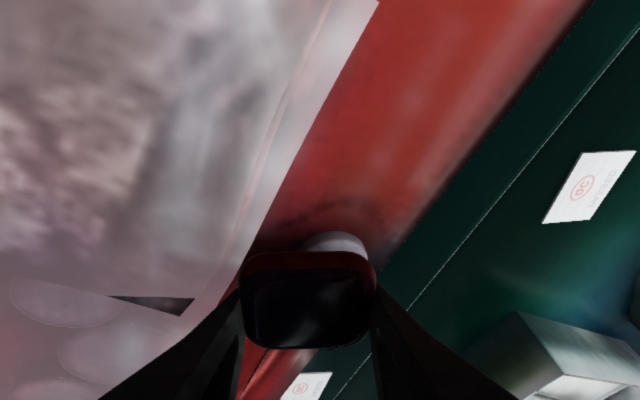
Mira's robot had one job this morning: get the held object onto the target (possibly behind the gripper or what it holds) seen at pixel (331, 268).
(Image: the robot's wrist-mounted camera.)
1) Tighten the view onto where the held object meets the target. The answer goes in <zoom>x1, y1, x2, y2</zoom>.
<zoom>160, 130, 430, 400</zoom>
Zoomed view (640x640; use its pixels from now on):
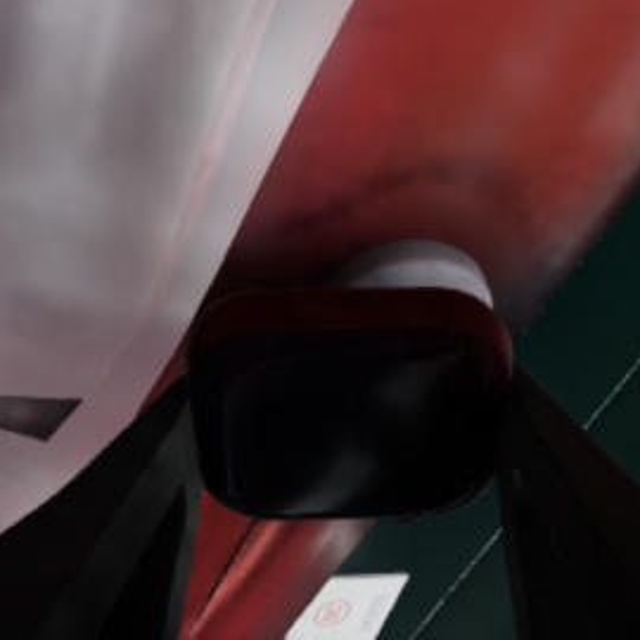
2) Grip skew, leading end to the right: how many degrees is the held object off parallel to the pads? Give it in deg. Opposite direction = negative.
-1
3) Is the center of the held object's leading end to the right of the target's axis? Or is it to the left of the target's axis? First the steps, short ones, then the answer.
Leading end at [349, 375], target at [407, 328]
Gap along the axis ≈ 12.2 mm
Pushed straight on, it lands at [338, 315]
Its miss has a component of 63.9 px to the left
Scale that way ≈ 6.15 px/mm
Offset = 63.9 / 6.15 = 10.4 mm
Final answer: left
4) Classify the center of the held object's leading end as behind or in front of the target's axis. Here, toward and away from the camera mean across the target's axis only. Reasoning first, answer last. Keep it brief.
Leading end at [349, 375], target at [407, 328]
Gap along the axis ≈ 12.2 mm
Pushed straight on, it lands at [338, 315]
Its miss has a component of 29.4 px toward the viewer
Scale that way ≈ 4.16 px/mm
Offset = 29.4 / 4.16 = 7.1 mm
Final answer: in front
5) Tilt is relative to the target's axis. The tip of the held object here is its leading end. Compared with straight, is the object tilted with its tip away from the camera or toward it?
It's tilted with its tip away from the camera.
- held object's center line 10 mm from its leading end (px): [349, 430]
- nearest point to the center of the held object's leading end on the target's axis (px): [423, 388]
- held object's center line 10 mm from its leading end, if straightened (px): [360, 433]
